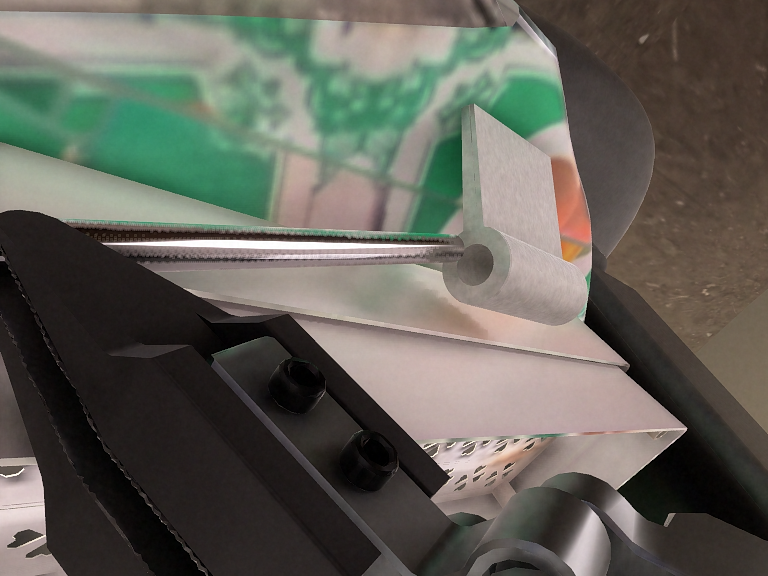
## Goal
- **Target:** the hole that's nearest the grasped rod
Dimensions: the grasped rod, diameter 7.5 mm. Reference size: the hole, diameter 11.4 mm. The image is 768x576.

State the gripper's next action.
Swing the grasped rod's rear end 10° toward the top of the picture and 9° away from the viewer, pivoting on its leading end. Shift the grasped rod 2 mm toward the bottom of the picture and 6 mm toward the viewer. Then slide it straight in.
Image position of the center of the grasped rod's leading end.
[452, 248]
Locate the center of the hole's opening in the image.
[474, 264]
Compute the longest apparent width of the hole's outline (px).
43 px
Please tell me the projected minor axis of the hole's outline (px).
35 px
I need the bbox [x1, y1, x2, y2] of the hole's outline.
[456, 243, 493, 285]
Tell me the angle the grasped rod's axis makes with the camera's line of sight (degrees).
29°
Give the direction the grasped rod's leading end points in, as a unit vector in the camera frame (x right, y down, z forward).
[0.58, -0.05, 0.81]
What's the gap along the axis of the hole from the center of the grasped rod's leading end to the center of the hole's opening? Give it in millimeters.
4 mm
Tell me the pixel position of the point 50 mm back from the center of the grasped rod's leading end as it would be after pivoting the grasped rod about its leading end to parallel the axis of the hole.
[318, 199]
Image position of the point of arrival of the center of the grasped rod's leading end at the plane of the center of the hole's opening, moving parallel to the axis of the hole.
[459, 251]
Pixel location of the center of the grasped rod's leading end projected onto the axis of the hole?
[467, 262]
